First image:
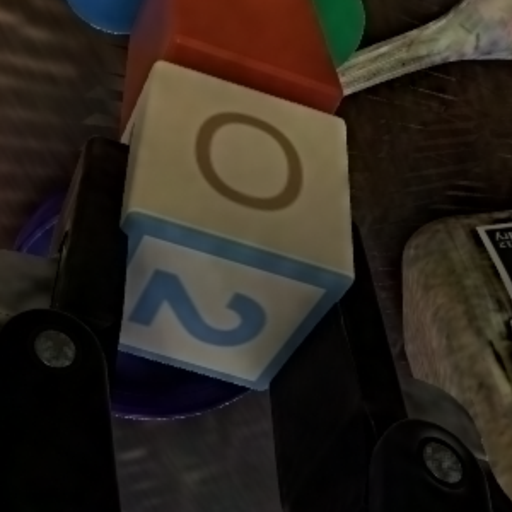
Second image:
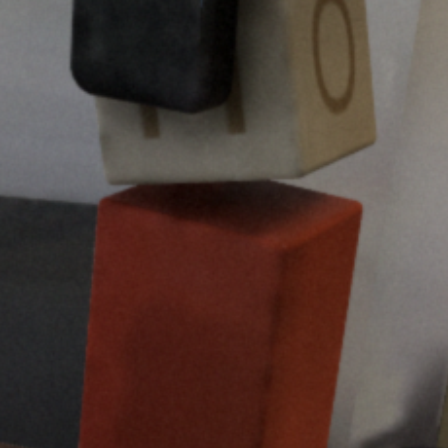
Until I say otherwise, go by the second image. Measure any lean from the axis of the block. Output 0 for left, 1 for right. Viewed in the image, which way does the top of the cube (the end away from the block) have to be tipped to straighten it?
1
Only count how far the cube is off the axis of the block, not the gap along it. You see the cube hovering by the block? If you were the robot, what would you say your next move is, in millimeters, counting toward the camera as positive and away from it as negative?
+1.6 mm
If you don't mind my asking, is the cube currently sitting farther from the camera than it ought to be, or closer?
farther
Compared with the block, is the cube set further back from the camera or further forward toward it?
Further back
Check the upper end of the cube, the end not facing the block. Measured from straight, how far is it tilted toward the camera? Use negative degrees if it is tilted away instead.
-7°
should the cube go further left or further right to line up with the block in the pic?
further left
